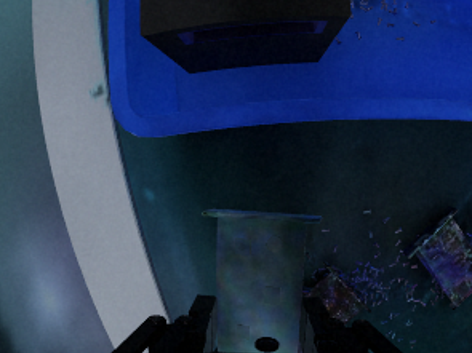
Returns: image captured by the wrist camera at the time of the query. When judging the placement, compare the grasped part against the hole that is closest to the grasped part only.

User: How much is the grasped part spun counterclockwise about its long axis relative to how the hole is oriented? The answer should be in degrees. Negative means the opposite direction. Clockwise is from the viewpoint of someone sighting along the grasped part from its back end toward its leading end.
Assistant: +12
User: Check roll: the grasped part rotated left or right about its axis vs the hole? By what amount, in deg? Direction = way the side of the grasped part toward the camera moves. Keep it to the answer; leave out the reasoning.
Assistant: 12° left
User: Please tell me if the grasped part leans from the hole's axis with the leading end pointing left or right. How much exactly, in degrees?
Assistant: 8° right
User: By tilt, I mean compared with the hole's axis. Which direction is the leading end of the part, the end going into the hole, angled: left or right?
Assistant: right
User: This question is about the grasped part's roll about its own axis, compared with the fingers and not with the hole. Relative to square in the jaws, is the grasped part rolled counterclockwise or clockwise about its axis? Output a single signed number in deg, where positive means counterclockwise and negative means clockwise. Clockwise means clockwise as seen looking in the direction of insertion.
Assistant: +14
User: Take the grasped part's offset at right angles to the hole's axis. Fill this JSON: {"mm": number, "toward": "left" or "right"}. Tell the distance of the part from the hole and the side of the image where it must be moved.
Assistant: {"mm": 1.8, "toward": "right"}
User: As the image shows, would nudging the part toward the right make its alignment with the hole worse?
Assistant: No
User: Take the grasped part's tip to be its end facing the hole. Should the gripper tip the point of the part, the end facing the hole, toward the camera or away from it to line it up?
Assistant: Toward the camera
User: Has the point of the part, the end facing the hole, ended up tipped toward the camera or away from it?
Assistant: Away from it
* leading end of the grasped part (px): (262, 213)
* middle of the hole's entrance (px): (252, 30)
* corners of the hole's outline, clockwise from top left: (185, 33), (319, 21), (314, 32), (192, 43)
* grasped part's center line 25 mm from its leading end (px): (259, 276)
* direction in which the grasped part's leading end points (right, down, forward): [0.05, -0.99, -0.16]
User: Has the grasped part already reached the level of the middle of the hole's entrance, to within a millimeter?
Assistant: no
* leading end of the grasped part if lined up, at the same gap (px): (267, 213)
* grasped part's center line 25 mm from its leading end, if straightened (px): (268, 273)
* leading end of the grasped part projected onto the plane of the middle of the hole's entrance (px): (247, 31)
